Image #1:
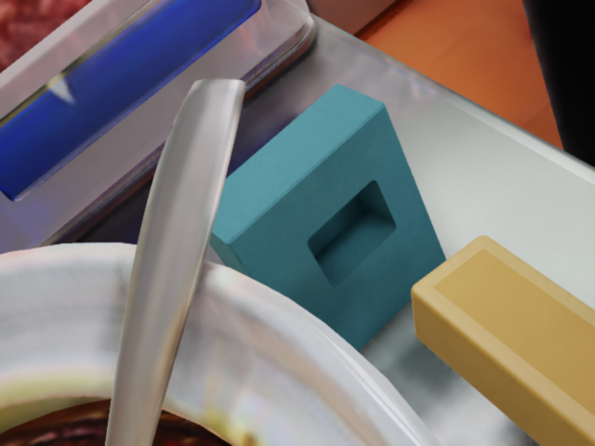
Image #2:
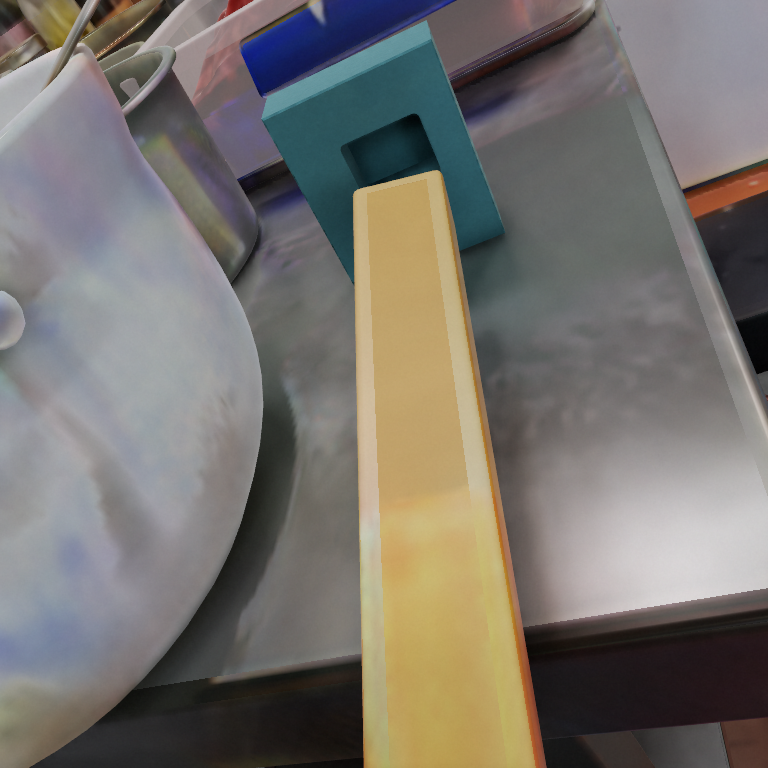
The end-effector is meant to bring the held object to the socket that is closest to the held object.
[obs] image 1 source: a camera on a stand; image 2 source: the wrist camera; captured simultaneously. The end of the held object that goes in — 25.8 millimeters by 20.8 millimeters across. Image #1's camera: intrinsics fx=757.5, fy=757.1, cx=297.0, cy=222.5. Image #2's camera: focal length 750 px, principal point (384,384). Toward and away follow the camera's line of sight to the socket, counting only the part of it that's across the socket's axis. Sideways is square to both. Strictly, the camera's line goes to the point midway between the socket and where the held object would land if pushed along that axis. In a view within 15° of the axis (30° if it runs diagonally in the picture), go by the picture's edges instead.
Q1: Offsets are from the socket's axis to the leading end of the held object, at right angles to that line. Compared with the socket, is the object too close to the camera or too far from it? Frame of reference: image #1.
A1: Too far
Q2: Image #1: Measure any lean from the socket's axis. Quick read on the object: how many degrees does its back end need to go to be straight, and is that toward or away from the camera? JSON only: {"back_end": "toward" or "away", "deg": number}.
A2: {"back_end": "toward", "deg": 7}
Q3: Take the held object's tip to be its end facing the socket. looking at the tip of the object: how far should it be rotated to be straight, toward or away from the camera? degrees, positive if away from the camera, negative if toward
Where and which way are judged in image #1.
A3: +7°
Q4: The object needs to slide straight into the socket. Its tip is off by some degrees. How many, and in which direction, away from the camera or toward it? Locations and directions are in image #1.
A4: 7 degrees, toward the camera.
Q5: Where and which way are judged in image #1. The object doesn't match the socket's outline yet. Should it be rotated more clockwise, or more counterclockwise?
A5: It should be rotated more counterclockwise.
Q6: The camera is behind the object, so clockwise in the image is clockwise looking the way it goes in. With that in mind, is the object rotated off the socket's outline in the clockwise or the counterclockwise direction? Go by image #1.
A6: It's rotated off in the clockwise direction.
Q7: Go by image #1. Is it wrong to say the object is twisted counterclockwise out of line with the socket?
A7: Yes
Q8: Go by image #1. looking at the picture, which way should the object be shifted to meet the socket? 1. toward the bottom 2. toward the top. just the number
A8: 1
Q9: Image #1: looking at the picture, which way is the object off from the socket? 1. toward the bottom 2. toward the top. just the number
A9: 2
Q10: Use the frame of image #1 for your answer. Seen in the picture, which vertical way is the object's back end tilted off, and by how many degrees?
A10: Down, 6°
